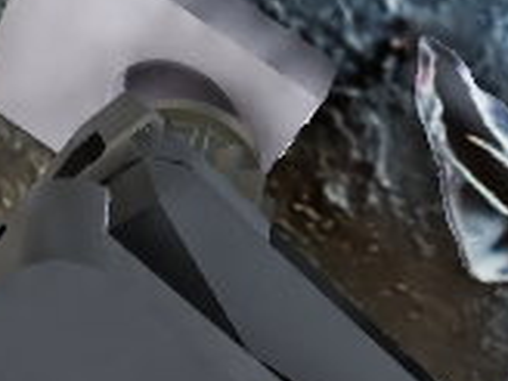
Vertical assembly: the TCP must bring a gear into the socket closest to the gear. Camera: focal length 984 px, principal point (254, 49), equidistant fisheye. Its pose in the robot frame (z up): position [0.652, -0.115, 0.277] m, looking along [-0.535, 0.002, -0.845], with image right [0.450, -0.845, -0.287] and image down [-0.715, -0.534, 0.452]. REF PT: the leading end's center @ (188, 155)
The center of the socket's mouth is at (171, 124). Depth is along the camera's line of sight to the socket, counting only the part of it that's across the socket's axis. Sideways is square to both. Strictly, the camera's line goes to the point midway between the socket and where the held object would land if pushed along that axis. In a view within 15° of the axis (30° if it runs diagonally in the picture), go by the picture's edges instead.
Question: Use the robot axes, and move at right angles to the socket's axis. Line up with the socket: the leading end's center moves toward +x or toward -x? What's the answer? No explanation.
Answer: -x
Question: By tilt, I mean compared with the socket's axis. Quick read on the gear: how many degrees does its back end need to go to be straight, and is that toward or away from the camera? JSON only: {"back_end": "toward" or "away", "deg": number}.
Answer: {"back_end": "toward", "deg": 4}
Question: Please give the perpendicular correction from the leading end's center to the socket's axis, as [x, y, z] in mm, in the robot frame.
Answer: [-1.9, 6.6, 0.0]
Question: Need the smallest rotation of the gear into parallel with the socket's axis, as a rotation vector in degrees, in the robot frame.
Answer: [-10, 5, 0]
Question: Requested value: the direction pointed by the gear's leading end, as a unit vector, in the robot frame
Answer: [0.08, 0.18, -0.98]
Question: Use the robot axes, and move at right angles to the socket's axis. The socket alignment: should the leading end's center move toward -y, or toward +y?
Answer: +y
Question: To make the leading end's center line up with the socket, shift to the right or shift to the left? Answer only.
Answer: Left
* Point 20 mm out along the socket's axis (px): (135, 176)
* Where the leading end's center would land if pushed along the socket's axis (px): (201, 134)
